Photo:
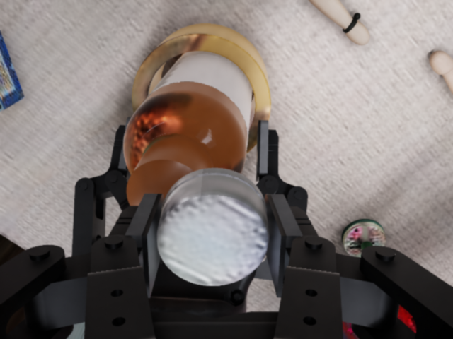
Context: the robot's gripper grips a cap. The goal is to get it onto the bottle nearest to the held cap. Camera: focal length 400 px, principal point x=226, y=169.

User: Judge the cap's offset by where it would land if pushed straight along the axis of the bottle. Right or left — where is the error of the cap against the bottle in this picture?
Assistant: Right
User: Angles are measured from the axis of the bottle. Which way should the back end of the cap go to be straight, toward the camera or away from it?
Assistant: Away from the camera, by 3°.
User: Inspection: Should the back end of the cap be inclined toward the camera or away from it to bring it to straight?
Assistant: The back end should be inclined 3° away from the camera.
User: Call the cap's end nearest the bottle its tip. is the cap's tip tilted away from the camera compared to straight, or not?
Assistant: yes
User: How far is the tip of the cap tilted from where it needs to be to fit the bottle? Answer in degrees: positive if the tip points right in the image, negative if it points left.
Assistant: -4°
